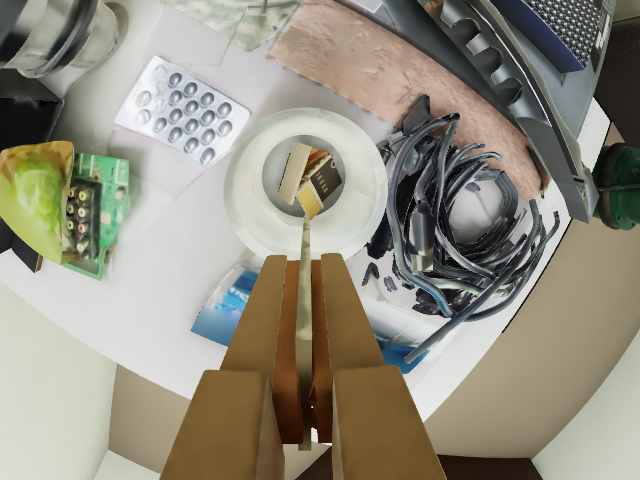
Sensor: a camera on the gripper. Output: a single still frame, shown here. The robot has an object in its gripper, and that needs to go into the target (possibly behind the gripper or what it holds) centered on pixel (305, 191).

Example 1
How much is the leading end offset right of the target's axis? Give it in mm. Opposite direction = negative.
0

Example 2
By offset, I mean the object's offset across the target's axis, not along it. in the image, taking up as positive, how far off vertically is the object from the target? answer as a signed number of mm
-9 mm

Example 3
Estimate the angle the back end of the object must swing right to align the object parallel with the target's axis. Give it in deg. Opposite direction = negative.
2

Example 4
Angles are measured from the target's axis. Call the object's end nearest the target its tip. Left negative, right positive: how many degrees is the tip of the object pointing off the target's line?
2°

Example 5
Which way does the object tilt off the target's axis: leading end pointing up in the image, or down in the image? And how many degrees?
down, 1°

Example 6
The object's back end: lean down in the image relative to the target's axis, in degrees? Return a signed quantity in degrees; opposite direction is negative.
-1
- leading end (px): (307, 214)
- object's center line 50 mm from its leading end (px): (306, 248)
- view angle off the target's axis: 8°
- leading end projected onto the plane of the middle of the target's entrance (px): (306, 208)
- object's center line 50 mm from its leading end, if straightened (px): (311, 252)
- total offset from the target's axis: 9 mm
